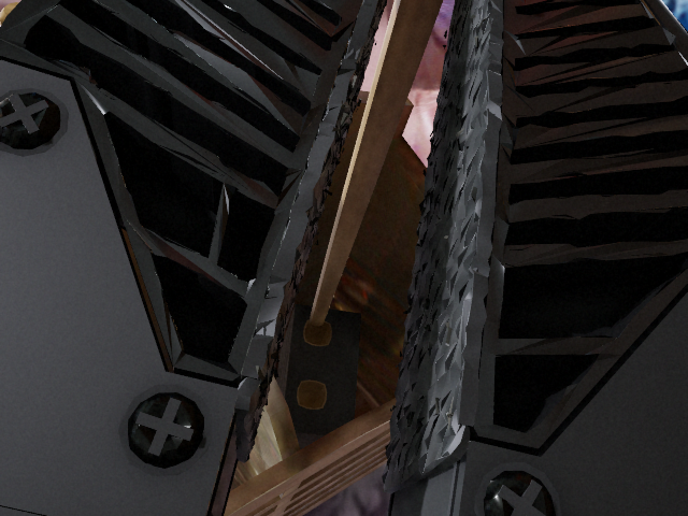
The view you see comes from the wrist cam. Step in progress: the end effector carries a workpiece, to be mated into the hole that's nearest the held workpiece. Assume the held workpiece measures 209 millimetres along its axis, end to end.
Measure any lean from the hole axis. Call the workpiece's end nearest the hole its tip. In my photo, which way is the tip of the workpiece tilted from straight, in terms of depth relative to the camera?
Away from the camera

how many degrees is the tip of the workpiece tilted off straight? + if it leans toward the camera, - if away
-10°

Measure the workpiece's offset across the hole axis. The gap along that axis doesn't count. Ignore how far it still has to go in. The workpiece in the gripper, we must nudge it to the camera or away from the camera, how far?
To the camera, 3.0 mm.

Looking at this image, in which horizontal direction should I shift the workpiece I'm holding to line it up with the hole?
To the right.
